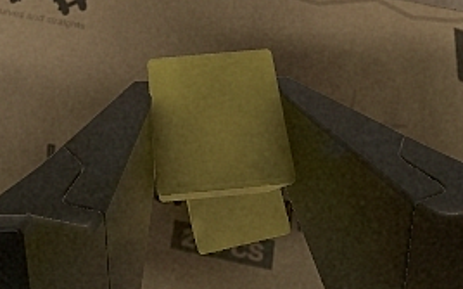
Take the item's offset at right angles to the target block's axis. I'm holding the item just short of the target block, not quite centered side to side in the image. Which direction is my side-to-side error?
Leftward.
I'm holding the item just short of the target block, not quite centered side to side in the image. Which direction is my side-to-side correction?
Rightward.
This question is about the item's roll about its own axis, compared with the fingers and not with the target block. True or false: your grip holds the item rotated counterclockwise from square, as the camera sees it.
True
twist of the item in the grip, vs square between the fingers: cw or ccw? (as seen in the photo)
ccw
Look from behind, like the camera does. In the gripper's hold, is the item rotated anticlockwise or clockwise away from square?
It's rotated anticlockwise by 3 degrees.
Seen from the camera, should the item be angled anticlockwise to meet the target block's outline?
Yes
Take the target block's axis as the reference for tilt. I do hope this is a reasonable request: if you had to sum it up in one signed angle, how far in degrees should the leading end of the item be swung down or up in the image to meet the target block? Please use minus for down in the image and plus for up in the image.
+10°
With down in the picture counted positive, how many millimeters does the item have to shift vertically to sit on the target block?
14.7 mm
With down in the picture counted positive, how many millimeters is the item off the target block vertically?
-14.7 mm
